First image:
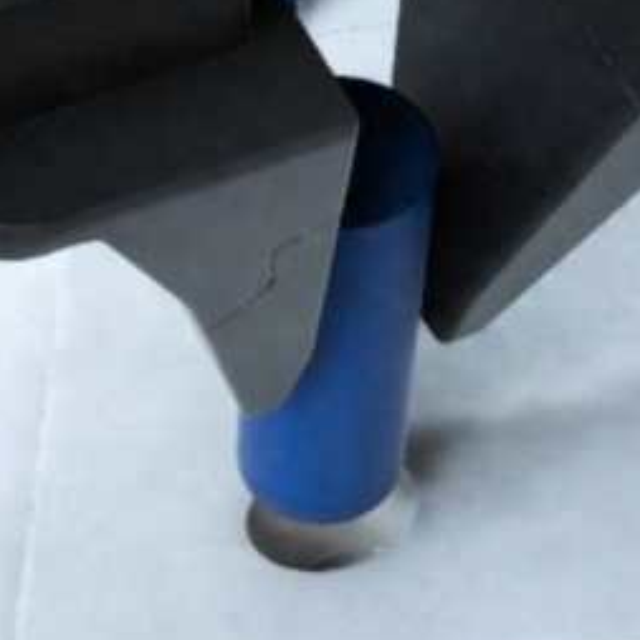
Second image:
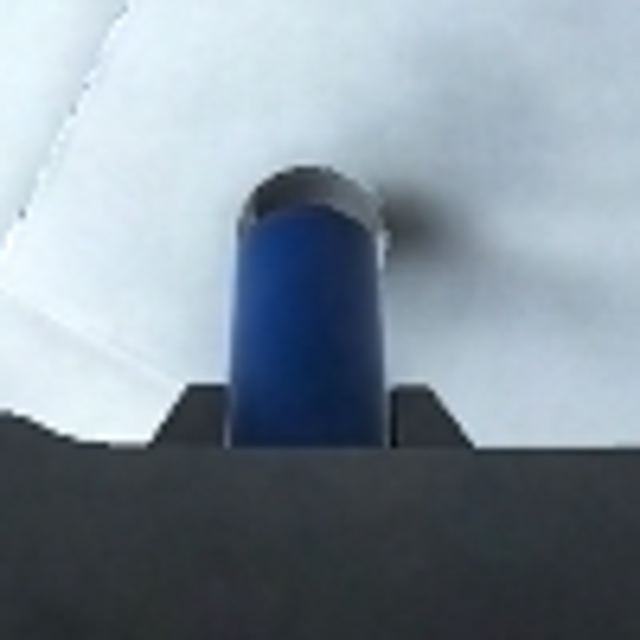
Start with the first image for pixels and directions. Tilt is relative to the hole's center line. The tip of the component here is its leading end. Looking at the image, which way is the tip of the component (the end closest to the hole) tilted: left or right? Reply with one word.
left

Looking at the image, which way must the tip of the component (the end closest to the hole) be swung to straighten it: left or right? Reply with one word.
right

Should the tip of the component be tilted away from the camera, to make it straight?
No

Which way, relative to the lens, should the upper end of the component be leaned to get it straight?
Away from the lens
